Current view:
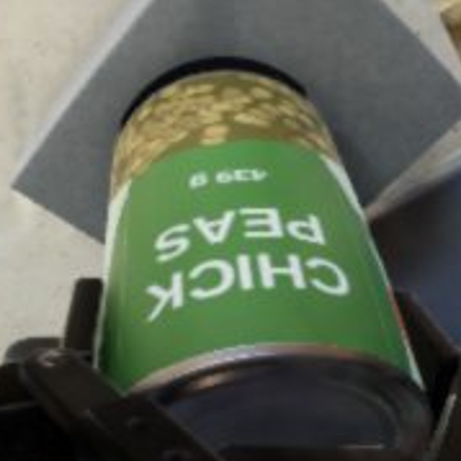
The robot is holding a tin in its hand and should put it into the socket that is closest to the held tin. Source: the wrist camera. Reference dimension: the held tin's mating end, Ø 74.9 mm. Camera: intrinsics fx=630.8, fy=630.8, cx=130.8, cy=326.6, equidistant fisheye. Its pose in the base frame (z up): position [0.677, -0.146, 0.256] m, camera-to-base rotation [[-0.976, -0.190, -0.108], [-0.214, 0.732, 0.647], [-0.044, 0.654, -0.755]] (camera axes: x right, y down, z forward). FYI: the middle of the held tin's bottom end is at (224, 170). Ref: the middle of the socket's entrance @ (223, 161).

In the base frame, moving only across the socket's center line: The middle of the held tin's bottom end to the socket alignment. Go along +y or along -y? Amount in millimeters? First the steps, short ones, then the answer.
Move right ≈ 0.4 mm, along [-0.90, -0.44, 0.00]
Move to the far side ≈ 0.3 mm, along [-0.44, 0.90, 0.00]
y: 0.4 × -0.44 + 0.3 × 0.9 = 0.1 mm
Answer: +y, 0.1 mm
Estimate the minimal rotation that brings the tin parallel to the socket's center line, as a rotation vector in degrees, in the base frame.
[7, 3, 0]
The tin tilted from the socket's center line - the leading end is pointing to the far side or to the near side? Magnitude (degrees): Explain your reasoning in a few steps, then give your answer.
If it were straight, the tin would be seen about 27° from end-on
It's seen about 34° from end-on
Its tail end leans 34 - 27 = 7° to the far side, so its leading end points to the near side
Answer: Near side, 7 degrees
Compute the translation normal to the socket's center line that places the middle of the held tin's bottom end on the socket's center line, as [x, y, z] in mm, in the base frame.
[-0.5, 0.1, 0.0]
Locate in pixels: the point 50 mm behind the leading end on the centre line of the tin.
(239, 270)
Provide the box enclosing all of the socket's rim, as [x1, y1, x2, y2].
[114, 57, 330, 250]
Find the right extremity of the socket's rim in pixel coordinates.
(330, 144)
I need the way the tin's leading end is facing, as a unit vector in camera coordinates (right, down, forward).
[0.02, -0.74, 0.67]
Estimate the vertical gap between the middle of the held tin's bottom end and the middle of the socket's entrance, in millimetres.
7.3 mm
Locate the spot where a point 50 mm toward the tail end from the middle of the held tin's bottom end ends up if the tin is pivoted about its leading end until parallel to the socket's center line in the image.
(238, 252)
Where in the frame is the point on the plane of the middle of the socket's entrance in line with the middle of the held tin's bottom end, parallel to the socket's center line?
(222, 160)
